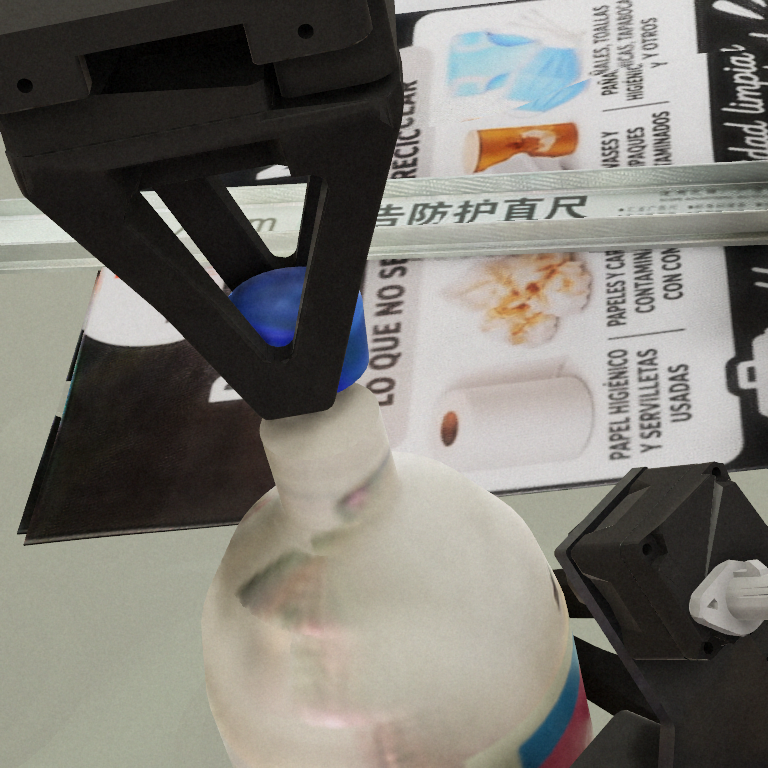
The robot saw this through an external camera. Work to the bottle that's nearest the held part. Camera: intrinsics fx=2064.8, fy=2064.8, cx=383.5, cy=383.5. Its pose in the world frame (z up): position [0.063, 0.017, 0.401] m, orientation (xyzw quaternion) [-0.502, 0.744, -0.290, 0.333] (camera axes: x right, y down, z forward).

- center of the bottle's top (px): [319, 419]
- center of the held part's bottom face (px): [298, 363]
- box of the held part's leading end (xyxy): [229, 326, 369, 403]
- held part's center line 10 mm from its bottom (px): [292, 321]
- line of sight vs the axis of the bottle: 52 deg
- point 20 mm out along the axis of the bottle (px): [295, 340]
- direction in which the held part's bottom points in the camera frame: [0.10, 0.83, 0.55]
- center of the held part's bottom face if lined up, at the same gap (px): [313, 400]
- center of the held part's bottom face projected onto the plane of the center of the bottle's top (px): [304, 382]

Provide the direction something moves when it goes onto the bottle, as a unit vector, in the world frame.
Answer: [0.00, 0.00, -1.00]

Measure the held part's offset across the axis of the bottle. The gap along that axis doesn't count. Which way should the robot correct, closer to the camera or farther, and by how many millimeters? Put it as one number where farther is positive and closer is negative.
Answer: -12.9 mm

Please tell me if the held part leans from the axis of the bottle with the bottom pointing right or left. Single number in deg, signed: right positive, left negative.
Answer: -7

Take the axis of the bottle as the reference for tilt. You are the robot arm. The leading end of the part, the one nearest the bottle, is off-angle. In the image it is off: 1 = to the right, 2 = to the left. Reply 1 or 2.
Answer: 2

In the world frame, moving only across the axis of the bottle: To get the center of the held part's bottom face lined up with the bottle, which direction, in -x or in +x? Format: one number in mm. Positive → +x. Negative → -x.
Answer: -12.9

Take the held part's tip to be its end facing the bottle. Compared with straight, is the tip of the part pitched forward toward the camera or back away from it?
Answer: The tip is pitched forward toward the camera.

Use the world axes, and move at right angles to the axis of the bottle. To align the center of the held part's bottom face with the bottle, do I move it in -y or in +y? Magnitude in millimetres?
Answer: 0.3 mm +y
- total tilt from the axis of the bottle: 8 deg
